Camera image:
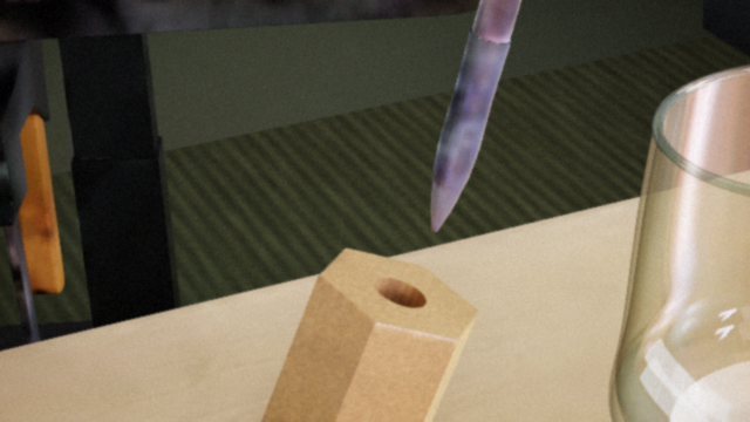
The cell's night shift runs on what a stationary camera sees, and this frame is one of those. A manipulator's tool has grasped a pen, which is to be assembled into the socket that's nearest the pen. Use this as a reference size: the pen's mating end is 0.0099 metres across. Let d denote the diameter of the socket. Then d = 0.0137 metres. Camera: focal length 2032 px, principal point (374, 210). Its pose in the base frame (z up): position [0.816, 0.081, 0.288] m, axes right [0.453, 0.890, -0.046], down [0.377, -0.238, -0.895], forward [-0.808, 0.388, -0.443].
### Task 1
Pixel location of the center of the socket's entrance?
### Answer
(400, 292)
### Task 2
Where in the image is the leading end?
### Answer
(434, 230)
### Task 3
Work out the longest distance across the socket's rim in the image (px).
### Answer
56 px
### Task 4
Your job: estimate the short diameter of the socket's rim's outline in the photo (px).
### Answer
23 px
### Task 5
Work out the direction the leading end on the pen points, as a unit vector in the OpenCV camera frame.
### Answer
[-0.25, 0.90, 0.37]
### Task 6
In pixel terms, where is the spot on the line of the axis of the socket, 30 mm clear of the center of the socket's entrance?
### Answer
(444, 184)
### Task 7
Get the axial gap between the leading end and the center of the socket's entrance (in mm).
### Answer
15.8 mm
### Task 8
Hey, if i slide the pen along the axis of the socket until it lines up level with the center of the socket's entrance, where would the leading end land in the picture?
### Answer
(411, 286)
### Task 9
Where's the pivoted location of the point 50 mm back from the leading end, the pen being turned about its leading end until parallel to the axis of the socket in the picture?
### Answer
(510, 45)
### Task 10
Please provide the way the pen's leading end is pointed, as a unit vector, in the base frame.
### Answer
[-0.07, -0.29, -0.95]
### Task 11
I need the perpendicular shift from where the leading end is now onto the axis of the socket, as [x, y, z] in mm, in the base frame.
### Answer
[3.9, -5.1, 1.4]
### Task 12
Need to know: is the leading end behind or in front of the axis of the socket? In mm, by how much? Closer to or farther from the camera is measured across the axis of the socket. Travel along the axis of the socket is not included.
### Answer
Behind, 6.2 mm
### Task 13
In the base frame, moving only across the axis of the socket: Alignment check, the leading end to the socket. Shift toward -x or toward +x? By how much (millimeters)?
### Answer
+x, 3.9 mm
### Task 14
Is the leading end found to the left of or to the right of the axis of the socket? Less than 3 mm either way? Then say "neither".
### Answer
neither
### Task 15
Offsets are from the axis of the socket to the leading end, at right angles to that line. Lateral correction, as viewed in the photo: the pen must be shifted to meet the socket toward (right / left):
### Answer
Left
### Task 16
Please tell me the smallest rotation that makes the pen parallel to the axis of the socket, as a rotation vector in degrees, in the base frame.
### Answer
[-4, 4, -1]
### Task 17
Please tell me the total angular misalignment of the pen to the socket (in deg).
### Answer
5.8°
